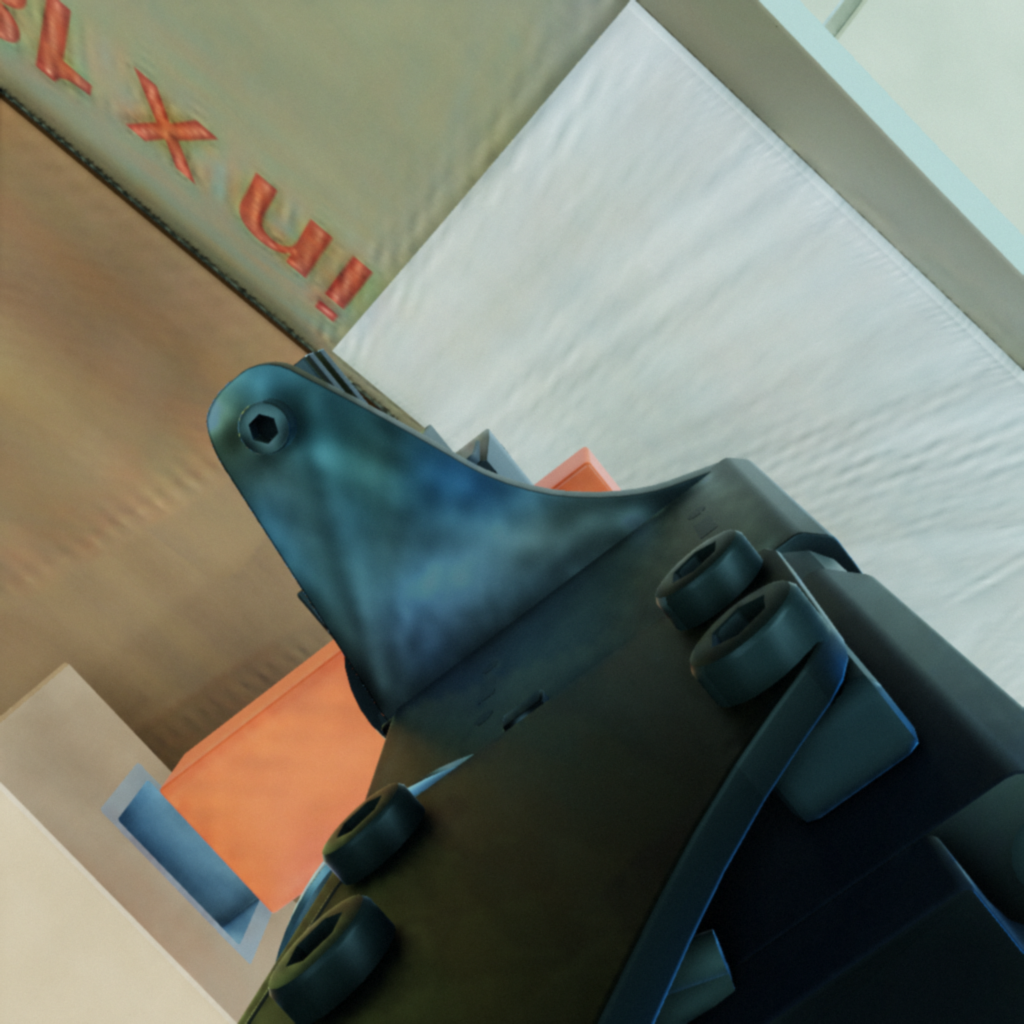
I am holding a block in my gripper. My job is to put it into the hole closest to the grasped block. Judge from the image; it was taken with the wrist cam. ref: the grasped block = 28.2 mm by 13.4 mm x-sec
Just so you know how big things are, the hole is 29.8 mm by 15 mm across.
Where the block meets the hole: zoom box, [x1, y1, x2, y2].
[0, 564, 460, 1024]
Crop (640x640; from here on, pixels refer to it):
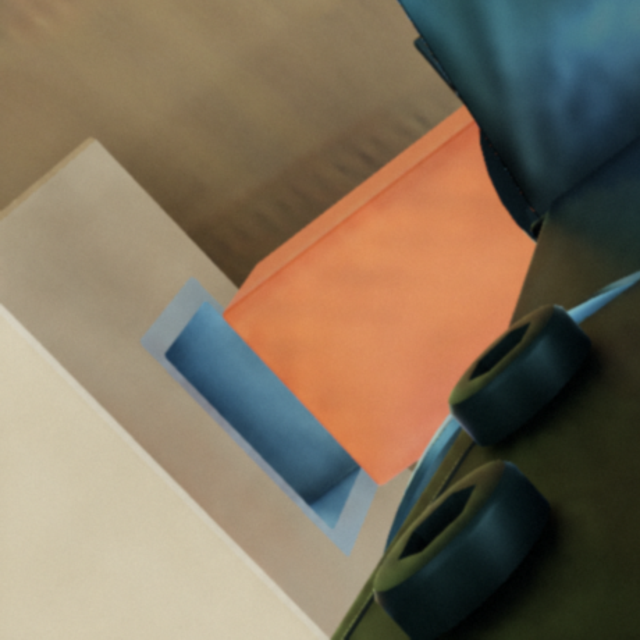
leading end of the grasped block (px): (315, 375)
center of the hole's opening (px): (267, 412)
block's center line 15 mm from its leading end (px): (408, 305)
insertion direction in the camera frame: [-0.77, 0.62, 0.16]
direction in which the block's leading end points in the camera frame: [-0.78, 0.60, 0.17]
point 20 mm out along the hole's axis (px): (386, 318)
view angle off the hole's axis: 59 deg
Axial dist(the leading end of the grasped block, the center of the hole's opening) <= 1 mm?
no
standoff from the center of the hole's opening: 10.6 mm
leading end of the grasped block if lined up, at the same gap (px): (329, 363)
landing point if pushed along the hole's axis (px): (252, 425)
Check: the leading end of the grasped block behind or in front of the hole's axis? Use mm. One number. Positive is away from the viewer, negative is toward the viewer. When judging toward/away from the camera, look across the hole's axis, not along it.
-4.4
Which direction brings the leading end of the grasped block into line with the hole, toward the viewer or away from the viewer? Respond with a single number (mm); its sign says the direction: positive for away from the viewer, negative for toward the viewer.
4.4
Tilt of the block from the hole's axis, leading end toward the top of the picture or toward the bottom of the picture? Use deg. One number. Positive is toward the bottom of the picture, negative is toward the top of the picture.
-1
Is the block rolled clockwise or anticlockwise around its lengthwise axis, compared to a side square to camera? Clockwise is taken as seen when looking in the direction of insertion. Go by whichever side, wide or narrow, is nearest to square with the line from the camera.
anticlockwise
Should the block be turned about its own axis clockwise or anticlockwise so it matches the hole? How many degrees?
1 deg clockwise
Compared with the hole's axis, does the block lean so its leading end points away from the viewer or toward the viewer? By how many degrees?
1 deg away
